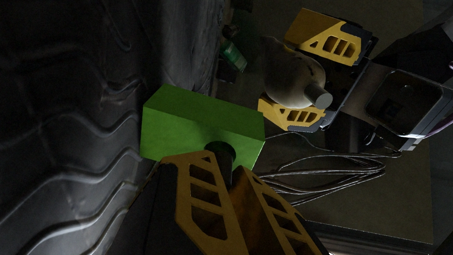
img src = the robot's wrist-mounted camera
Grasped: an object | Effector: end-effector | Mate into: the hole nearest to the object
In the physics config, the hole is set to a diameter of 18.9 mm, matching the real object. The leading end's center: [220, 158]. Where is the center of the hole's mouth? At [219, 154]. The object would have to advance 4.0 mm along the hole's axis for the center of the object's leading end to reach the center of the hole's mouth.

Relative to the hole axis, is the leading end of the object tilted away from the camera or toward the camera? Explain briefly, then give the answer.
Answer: If it were straight, the object would be seen about 41° from end-on
It's seen about 49° from end-on
Its tail end leans 49 - 41 = 8° away from the camera, so its leading end points toward the camera
Final answer: Toward
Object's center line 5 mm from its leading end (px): [219, 165]
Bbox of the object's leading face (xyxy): [207, 149, 232, 166]
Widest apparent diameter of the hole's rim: 34 px
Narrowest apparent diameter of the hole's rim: 26 px
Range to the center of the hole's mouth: 12.3 cm
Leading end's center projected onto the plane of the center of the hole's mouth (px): [221, 154]
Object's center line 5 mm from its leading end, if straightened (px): [218, 164]
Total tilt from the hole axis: 10°
